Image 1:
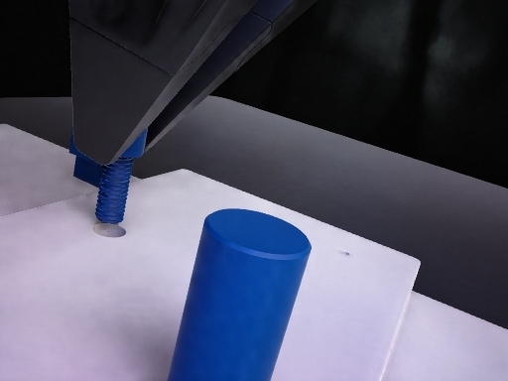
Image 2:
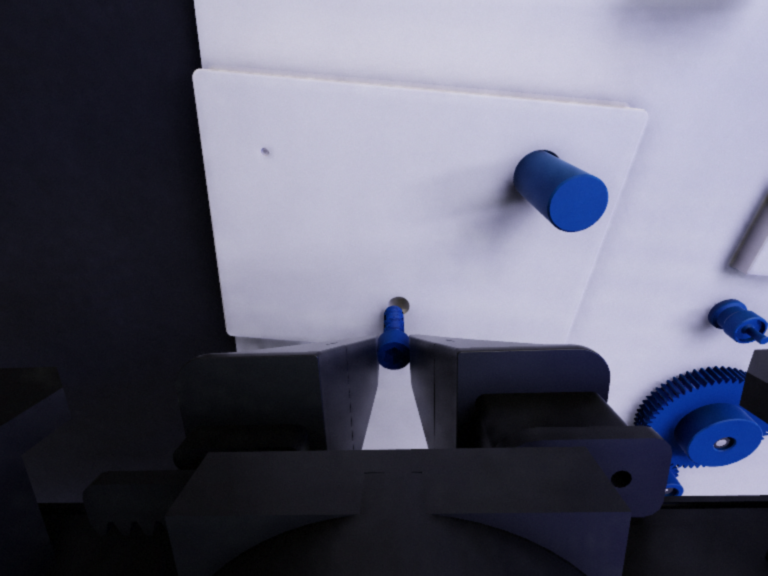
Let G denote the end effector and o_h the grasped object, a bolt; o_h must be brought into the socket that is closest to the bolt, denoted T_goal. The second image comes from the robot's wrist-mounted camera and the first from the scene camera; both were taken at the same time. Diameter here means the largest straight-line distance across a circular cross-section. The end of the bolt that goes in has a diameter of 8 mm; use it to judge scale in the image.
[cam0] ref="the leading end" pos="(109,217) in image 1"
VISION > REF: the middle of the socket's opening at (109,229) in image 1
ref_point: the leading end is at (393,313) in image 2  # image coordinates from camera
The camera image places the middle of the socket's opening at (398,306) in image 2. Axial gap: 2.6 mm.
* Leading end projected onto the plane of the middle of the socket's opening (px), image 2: (393,310)
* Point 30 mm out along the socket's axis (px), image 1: (126,129)
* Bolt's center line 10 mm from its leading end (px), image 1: (114,185)
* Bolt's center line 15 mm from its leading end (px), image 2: (393,334)
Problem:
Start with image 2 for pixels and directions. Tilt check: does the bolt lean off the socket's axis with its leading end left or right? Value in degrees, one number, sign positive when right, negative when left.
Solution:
-1
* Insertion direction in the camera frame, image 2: [0.03, -0.47, 0.88]
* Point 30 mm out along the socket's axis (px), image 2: (398,349)
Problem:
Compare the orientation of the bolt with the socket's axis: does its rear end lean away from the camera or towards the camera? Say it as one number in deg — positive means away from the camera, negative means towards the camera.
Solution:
0
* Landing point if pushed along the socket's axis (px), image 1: (107,225)
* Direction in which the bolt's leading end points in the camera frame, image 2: [0.02, -0.47, 0.88]
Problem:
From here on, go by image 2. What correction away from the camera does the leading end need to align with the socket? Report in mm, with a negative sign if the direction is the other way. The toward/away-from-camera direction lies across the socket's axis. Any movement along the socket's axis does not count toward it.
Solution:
-2
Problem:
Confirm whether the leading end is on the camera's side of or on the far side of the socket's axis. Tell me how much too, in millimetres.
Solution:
2 mm to the far side
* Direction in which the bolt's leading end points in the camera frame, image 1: [-0.24, 0.92, 0.31]
